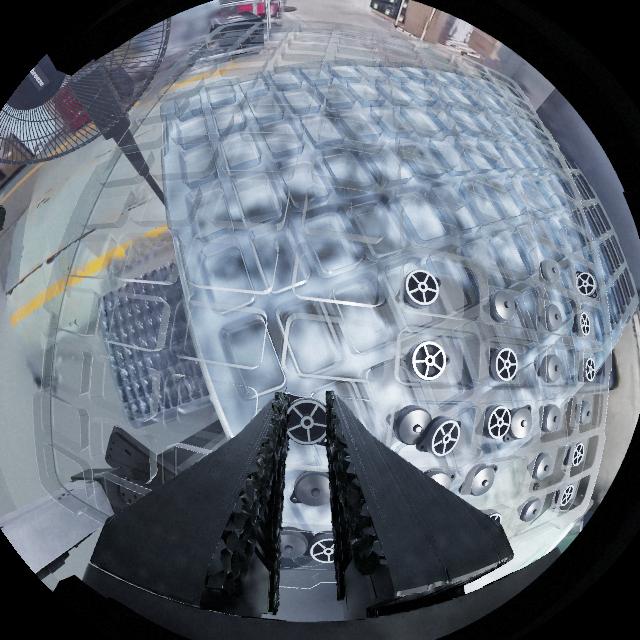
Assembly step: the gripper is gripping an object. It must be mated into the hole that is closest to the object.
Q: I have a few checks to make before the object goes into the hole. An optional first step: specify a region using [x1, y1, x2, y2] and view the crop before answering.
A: [180, 310, 410, 540]
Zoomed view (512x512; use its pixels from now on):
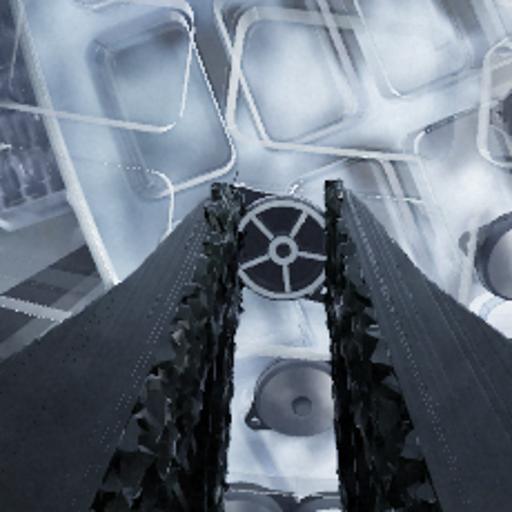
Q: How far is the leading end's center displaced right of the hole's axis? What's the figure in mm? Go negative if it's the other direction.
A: -7.4
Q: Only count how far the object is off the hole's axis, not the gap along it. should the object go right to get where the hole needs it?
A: yes
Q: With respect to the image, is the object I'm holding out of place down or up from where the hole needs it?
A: up
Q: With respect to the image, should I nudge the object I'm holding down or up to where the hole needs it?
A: down
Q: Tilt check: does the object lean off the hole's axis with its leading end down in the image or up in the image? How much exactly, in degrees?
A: down, 2°
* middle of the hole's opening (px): [323, 262]
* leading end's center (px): [283, 244]
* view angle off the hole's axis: 14°
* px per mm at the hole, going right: 5.5
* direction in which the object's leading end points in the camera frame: [-0.05, 0.21, 0.98]
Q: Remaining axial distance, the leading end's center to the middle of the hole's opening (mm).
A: Unclear from nearly end-on: roughly 0 to 5 mm. A look from the side would settle it.
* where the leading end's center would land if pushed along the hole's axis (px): [282, 242]
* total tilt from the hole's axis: 2°
